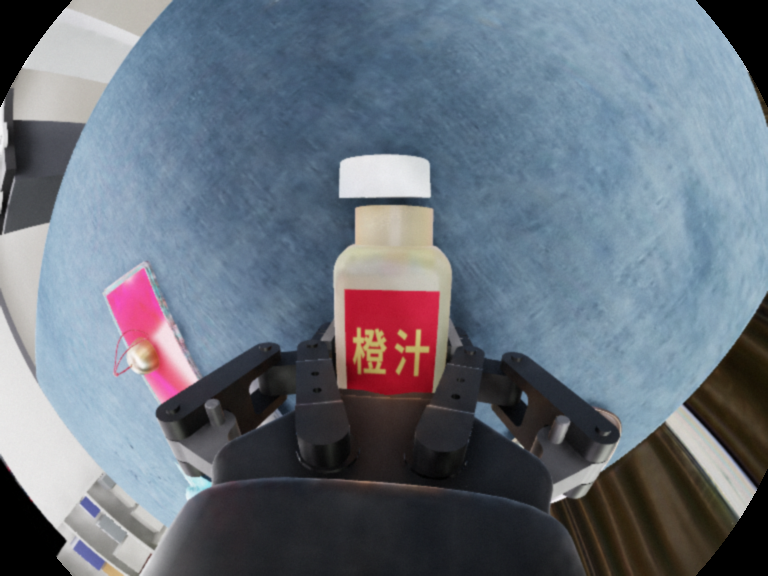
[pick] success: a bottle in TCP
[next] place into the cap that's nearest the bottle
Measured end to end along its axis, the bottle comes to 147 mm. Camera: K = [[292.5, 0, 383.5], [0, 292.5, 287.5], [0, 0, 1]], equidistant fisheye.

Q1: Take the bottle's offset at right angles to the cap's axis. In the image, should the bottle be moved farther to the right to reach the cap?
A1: No

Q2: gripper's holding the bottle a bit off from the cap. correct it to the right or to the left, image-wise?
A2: to the left

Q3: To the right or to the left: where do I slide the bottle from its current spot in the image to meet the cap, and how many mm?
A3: To the left, 4.1 mm

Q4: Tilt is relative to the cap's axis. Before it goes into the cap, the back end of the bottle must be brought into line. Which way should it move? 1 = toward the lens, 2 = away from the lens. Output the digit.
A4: 2
